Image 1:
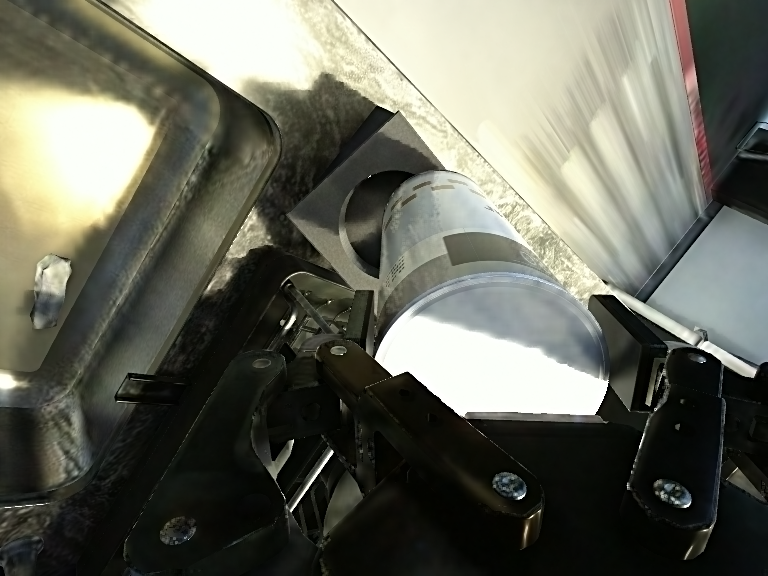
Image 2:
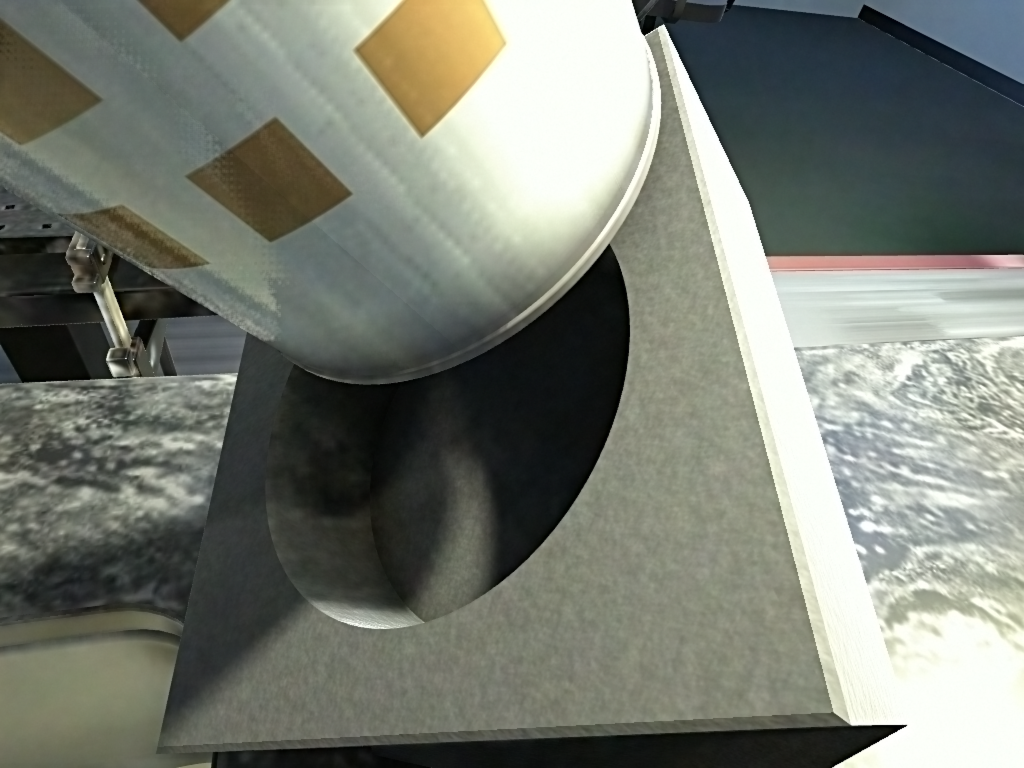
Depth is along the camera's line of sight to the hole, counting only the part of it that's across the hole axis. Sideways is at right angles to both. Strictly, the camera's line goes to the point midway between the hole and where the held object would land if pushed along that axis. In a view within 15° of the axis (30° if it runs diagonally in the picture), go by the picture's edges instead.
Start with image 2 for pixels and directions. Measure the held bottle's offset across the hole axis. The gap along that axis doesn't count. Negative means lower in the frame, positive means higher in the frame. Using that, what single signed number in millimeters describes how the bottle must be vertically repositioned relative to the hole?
-29 mm
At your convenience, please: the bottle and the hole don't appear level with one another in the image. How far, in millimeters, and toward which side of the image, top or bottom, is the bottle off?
Toward the top, 29 mm
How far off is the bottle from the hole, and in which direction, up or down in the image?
29 mm up
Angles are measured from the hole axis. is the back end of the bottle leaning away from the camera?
no
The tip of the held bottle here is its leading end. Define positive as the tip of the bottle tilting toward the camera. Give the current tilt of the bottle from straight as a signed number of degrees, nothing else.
-8
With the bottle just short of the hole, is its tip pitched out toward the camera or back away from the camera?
Back away from the camera
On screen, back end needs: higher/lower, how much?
Lower, 5°
